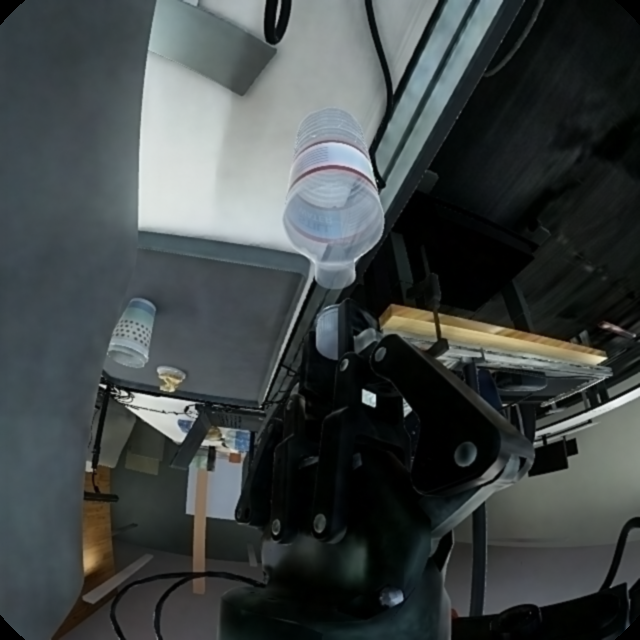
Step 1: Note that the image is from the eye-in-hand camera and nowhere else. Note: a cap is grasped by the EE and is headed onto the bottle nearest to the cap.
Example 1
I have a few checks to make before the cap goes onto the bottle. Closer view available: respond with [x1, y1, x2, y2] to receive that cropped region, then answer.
[240, 220, 380, 360]
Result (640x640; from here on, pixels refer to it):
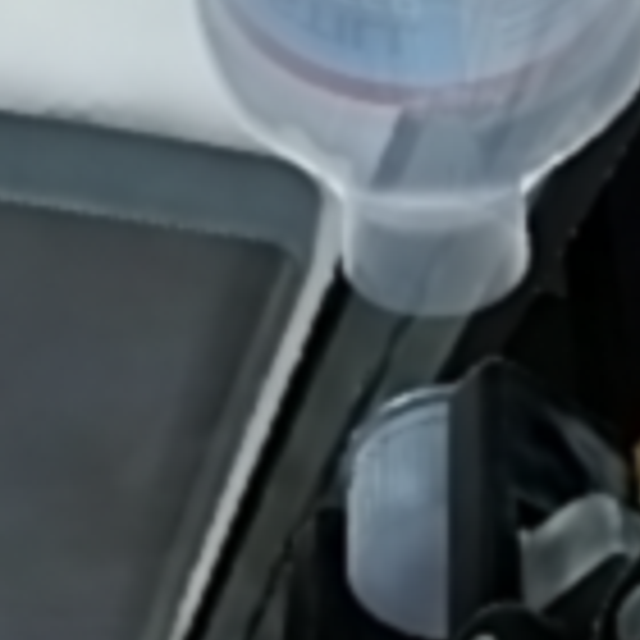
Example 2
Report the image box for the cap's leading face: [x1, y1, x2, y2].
[341, 382, 573, 544]
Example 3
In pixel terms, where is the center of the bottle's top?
[433, 186]
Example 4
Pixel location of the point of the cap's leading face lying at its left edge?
[341, 472]
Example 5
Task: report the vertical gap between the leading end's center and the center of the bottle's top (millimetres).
35 mm
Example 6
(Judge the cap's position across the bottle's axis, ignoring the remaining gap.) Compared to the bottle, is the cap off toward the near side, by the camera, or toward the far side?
Toward the far side, 11 mm.
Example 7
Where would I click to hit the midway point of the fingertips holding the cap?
[460, 484]
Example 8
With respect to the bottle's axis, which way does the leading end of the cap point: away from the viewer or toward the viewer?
Away
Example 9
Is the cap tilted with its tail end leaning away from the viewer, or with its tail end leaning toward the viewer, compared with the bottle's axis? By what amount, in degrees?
Toward, 13°
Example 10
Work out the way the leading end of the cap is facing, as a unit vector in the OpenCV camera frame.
[0.01, -0.71, 0.70]
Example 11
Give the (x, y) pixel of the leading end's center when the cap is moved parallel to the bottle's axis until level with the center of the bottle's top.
[450, 242]
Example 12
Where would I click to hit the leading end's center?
[457, 468]
